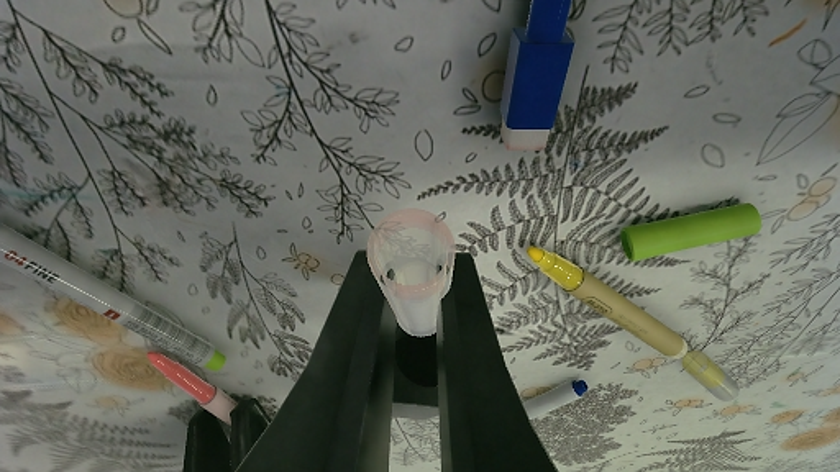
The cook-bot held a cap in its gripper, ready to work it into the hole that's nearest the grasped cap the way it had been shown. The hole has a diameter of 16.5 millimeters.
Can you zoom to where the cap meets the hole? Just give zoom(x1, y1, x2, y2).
zoom(280, 190, 550, 460)
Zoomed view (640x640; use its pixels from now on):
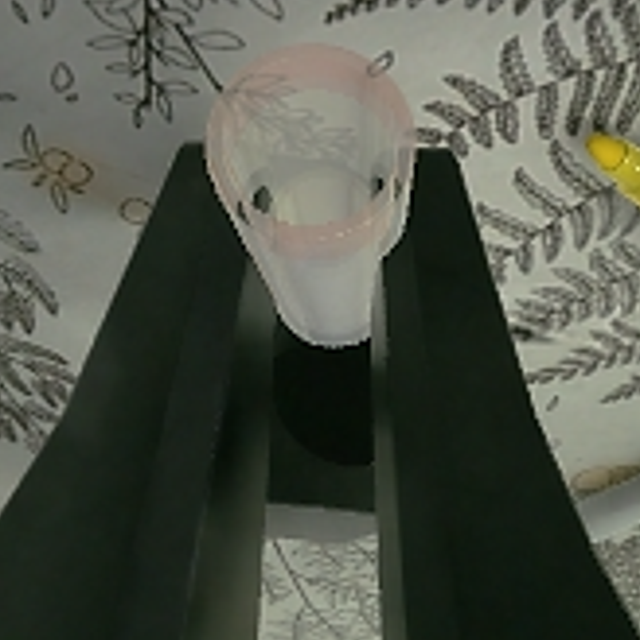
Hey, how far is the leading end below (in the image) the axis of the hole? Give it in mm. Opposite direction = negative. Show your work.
Leading end at (334,285), hole at (356,375)
Gap along the axis ≈ 7.5 mm
Pushed straight in, it lands at (320,307)
Its miss has a component of 67.4 px up in the image
Scale that way ≈ 10.41 px/mm
Offset = 67.4 / 10.41 = 6.5 mm
Answer: -6.5
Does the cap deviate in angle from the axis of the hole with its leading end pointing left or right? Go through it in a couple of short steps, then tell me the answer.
Leading end at (334,285)
30 mm back along its center line: (319,194)
If it were straight, that would be at (416,161)
The difference has a component of 95.5 px left
At about 15.29 px/mm, that's 95.5 / 15.29 = 6.2 mm
Its tail end leans asin(6.2 / 30) = 12° that way, so its leading end points right
Answer: right
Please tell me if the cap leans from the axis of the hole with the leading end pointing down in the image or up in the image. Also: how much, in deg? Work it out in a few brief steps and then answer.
Leading end at (334,285)
30 mm back along its center line: (319,194)
If it were straight, that would be at (416,161)
The difference has a component of 35.3 px down in the image
At about 14.43 px/mm, that's 35.3 / 14.43 = 2.4 mm
Its tail end leans asin(2.4 / 30) = 5° that way, so its leading end points up in the image
Answer: up, 5°
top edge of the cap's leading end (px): (334,226)
